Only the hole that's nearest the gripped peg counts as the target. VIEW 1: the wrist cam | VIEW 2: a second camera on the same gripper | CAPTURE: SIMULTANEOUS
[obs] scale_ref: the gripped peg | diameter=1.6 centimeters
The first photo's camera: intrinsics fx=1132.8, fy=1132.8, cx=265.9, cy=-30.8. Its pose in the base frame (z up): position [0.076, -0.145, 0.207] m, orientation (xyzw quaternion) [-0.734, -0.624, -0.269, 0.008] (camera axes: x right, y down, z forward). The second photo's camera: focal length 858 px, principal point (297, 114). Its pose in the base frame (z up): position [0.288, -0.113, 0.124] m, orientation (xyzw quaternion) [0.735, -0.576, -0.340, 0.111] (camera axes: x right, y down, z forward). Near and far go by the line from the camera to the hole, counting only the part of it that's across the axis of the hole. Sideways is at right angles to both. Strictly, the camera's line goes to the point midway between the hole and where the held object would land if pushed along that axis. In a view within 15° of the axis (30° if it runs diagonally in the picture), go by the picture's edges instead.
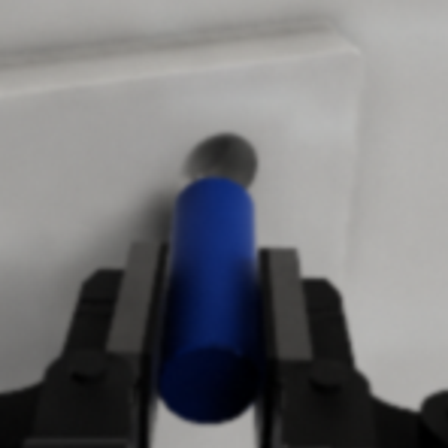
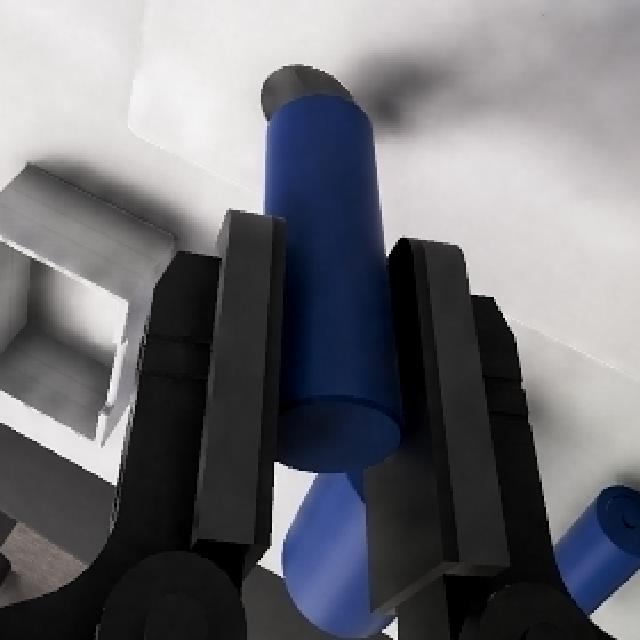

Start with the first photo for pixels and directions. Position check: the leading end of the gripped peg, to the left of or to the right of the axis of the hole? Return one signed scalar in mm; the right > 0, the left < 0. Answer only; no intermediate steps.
-5.3
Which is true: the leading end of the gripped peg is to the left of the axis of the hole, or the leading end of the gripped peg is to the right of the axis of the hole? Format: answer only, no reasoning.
left
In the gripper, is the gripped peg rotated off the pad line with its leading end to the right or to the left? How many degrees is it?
left, 1 degree
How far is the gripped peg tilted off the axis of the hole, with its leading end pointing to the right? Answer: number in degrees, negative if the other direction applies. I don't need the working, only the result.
19
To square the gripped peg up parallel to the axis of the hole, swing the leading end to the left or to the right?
left
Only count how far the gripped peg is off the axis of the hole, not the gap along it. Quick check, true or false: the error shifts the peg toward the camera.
False
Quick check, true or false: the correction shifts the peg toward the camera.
True
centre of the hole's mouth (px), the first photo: (218, 172)
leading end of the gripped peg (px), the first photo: (214, 211)
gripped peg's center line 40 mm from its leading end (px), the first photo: (209, 347)
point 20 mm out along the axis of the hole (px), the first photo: (258, 222)
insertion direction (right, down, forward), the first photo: [-0.40, -0.32, 0.86]
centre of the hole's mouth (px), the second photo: (308, 110)
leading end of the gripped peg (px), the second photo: (319, 133)
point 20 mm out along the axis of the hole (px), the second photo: (258, 187)
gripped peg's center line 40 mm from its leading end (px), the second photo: (327, 366)
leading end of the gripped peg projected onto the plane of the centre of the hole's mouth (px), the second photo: (337, 104)
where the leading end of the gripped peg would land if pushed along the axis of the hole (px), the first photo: (199, 191)
